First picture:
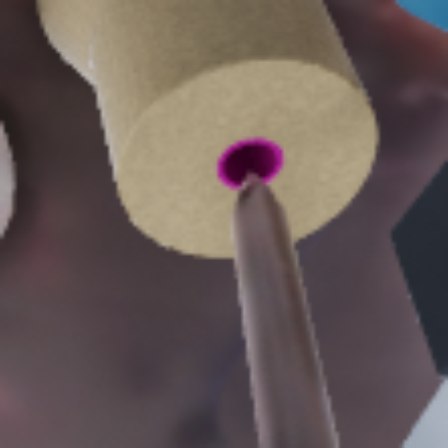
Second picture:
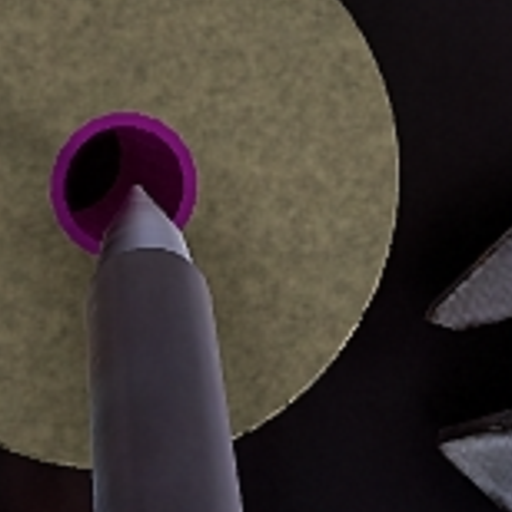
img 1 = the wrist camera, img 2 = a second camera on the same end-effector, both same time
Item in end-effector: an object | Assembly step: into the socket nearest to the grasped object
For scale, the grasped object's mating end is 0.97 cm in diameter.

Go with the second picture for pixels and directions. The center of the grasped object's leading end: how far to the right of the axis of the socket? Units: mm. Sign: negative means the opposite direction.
0.5
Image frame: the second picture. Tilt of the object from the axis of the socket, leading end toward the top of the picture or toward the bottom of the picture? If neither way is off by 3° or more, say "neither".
Up
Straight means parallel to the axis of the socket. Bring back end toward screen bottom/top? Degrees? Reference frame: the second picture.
Toward screen top, 18.4°
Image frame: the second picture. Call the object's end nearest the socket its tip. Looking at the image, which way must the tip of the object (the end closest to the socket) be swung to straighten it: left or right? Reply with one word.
left
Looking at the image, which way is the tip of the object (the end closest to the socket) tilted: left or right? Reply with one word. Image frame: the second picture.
right
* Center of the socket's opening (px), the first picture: (250, 164)
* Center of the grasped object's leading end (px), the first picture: (250, 173)
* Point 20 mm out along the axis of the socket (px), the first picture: (275, 239)
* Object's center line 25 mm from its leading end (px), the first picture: (261, 232)
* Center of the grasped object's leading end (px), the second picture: (136, 190)
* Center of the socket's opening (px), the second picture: (124, 186)
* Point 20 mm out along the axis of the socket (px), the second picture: (181, 215)
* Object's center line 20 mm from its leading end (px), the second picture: (147, 299)
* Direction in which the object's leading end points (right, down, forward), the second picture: [-0.05, -0.43, 0.90]
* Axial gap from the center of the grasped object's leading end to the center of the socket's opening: 2.1 mm
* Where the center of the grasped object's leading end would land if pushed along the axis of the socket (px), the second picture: (130, 187)
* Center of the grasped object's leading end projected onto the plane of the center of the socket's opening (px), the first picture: (248, 166)
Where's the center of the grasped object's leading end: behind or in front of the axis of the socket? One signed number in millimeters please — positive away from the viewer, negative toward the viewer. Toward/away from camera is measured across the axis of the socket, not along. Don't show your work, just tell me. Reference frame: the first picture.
0.3
